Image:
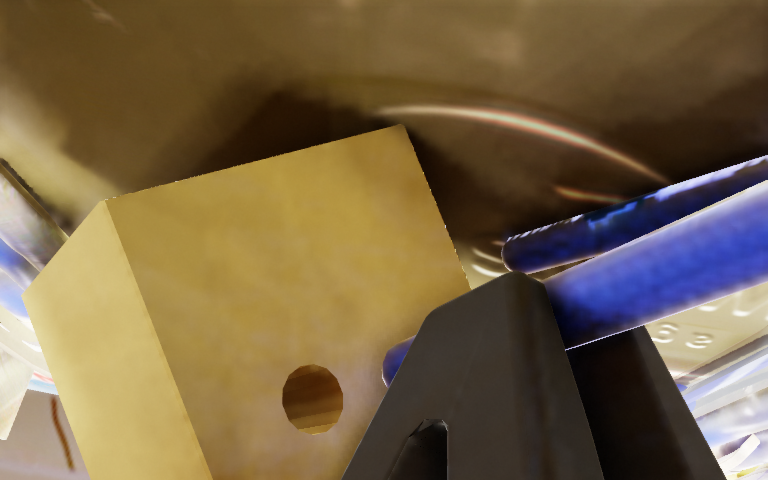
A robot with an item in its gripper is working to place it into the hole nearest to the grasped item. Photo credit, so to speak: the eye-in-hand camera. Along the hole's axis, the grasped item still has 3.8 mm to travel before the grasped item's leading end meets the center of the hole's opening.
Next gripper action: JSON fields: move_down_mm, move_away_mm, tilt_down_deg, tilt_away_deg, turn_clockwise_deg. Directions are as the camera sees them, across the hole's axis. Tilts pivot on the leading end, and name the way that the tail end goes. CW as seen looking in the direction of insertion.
{"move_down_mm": 0.5, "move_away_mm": -9.9, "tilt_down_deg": 4, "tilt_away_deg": -2, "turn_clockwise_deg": 0}
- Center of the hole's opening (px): (313, 398)
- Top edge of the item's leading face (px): (390, 348)
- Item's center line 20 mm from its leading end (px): (506, 332)
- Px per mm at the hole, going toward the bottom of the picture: 8.6
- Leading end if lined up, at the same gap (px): (328, 395)
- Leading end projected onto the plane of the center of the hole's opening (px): (381, 378)
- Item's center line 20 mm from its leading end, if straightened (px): (505, 348)
